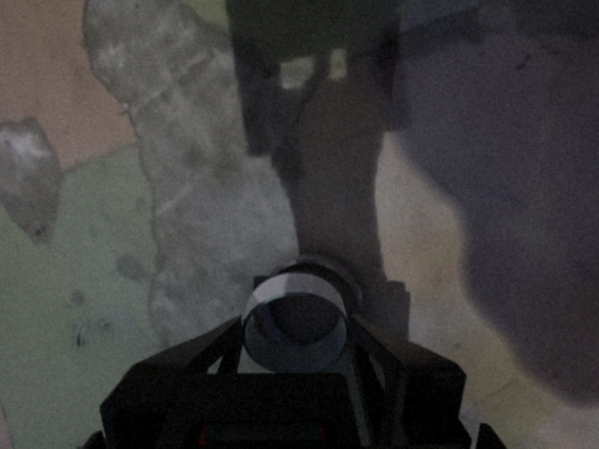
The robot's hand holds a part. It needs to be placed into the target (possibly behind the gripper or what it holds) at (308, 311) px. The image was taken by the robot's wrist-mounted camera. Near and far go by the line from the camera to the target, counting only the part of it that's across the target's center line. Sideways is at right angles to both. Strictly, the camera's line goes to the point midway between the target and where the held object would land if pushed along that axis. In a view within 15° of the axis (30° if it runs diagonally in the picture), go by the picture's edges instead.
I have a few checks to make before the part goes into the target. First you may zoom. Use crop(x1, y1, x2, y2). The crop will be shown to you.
crop(180, 220, 400, 440)
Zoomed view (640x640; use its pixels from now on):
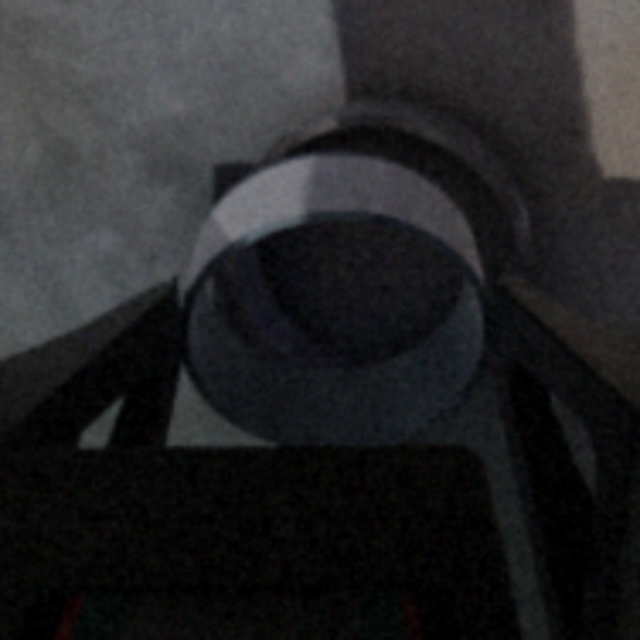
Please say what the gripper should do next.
Swing the part's rear end 16° to the left and 11° toward the viewer, pivoting on its leading end. Move the part 7.7 mm to the right and 3.7 mm away from the viewer. Then slide it straight in.
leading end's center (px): (335, 270)
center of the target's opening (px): (374, 266)
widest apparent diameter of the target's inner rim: 291 px
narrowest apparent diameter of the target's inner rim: 268 px
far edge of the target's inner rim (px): (325, 389)
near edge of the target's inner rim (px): (425, 136)
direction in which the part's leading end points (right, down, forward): [-0.03, -0.39, 0.92]
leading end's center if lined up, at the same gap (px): (362, 299)
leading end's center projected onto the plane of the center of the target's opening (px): (349, 240)
